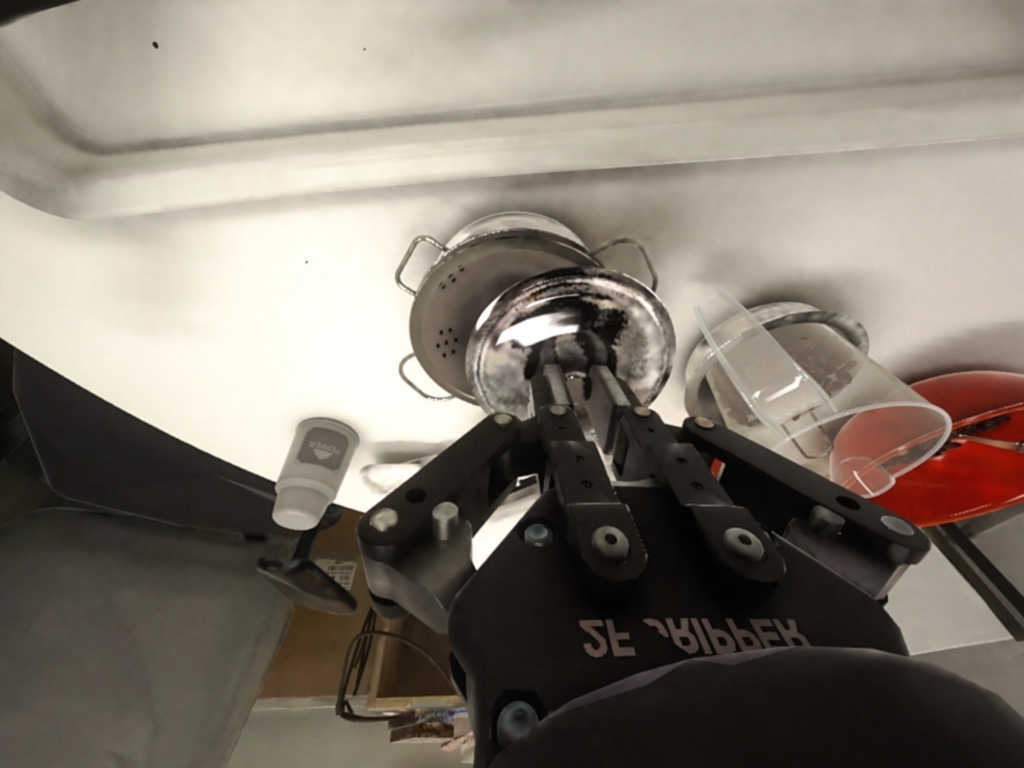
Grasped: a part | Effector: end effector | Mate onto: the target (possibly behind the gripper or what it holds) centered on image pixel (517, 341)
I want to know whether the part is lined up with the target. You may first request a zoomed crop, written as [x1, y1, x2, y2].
[250, 90, 810, 650]
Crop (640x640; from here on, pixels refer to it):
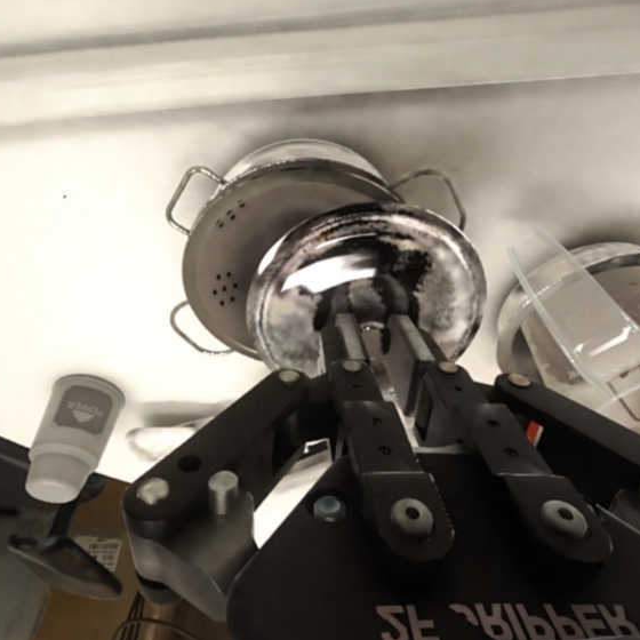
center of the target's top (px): (305, 287)
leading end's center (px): (364, 317)
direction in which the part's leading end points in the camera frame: [-0.02, -0.60, 0.80]
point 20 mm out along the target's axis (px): (307, 320)
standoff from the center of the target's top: 9.9 mm
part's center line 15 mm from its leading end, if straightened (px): (369, 343)
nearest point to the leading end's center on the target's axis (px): (306, 302)
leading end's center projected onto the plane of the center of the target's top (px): (361, 301)

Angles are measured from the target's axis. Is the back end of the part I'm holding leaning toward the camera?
Yes.

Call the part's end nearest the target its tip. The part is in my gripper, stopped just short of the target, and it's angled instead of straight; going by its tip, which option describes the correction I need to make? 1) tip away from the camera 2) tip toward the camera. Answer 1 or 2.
2

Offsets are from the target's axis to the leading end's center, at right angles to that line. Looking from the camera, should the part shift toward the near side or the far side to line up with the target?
Near side

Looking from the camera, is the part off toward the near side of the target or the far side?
Far side
